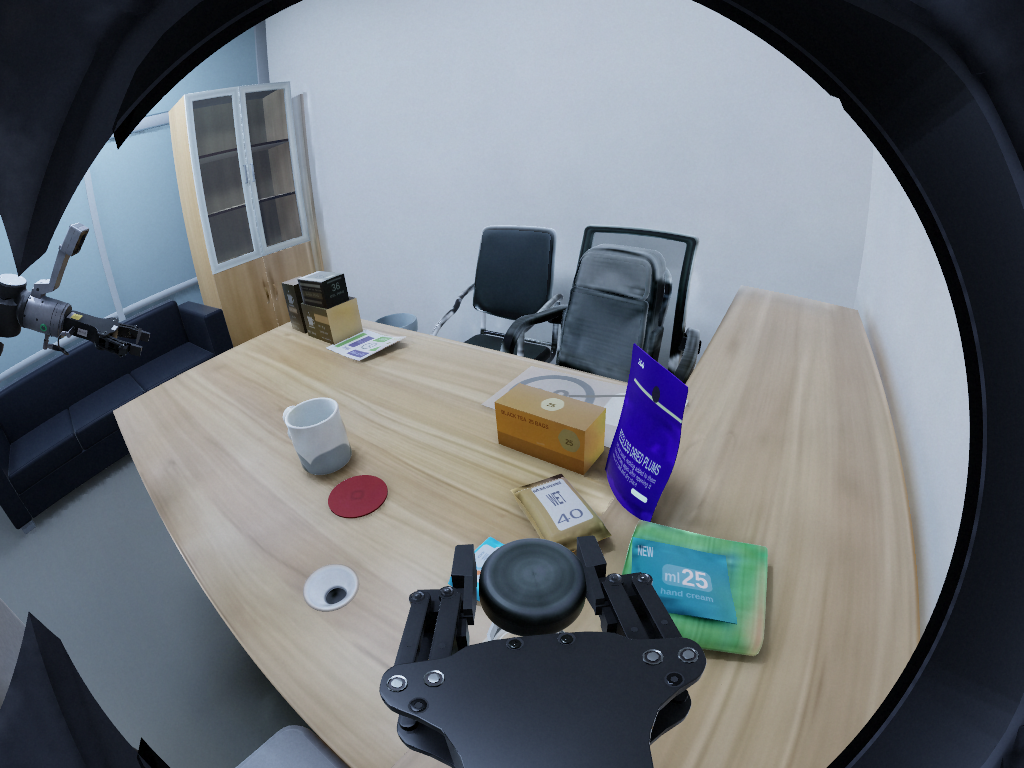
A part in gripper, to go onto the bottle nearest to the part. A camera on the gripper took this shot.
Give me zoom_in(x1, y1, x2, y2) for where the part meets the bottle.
zoom_in(420, 528, 660, 768)
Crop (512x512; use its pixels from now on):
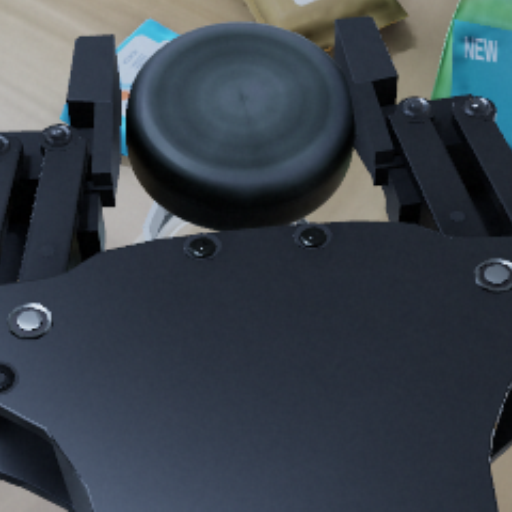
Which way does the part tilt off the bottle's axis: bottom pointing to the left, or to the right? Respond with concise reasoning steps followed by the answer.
Bottom at [239, 139]
10 mm back along its center line: [242, 107]
If it were straight, that would be at [237, 108]
The difference has a component of 4.2 px to the right
At about 5.69 px/mm, that's 4.2 / 5.69 = 0.7 mm
Its upper end leans asin(0.7 / 10) = 4° that way, so its bottom points to the left
Final answer: Left
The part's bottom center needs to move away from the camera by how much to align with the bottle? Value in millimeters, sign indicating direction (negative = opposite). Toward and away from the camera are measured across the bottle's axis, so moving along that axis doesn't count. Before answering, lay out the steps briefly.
Bottom at [239, 139], bottle at [218, 229]
Gap along the axis ≈ 55.0 mm
Pushed straight on, it lands at [248, 270]
Its miss has a component of 43.3 px nearer to the camera
Scale that way ≈ 3.66 px/mm
Offset = 43.3 / 3.66 = 11.8 mm
Final answer: +11.8
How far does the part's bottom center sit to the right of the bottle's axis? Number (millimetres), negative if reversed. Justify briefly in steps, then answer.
Bottom at [239, 139], bottle at [218, 229]
Gap along the axis ≈ 55.0 mm
Pushed straight on, it lands at [248, 270]
Its miss has a component of 25.5 px to the right
Scale that way ≈ 4.39 px/mm
Offset = 25.5 / 4.39 = 5.8 mm
Final answer: +5.8
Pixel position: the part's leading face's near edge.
[249, 234]
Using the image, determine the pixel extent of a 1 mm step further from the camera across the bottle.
3.6
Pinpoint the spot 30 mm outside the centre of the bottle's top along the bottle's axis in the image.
[211, 162]
